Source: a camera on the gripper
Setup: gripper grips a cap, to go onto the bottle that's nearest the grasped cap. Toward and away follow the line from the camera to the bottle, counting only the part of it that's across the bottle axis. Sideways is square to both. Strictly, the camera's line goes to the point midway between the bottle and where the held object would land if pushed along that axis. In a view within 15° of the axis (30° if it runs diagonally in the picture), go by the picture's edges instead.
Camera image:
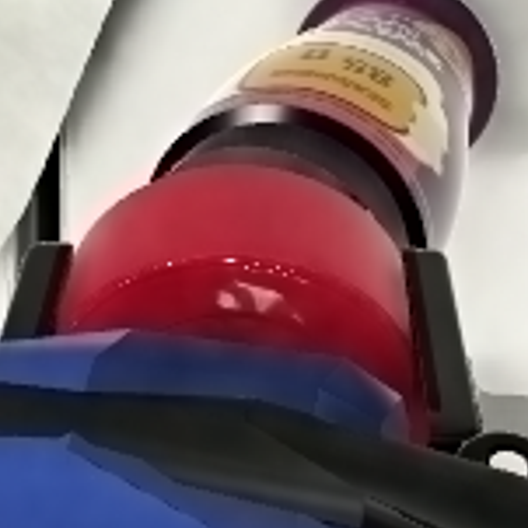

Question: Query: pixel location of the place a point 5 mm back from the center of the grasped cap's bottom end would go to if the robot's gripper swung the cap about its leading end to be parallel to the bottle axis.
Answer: (228, 324)
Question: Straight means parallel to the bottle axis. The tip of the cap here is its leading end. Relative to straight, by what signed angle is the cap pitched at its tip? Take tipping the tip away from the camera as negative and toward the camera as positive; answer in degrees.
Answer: +2°
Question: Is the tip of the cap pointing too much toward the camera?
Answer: Yes
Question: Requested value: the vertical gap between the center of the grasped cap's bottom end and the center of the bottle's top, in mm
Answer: 10.0
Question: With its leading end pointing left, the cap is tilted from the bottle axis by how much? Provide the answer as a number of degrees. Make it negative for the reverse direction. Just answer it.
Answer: 19
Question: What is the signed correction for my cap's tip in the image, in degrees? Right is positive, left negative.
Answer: 19°
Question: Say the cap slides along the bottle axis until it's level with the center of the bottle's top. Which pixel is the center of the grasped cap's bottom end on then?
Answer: (259, 277)
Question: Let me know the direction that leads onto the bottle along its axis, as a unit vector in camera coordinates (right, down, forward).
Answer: [0.25, -0.32, 0.91]
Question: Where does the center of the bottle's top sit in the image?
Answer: (259, 276)
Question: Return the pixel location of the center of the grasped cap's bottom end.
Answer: (239, 307)
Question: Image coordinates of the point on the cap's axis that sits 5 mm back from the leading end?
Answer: (237, 330)
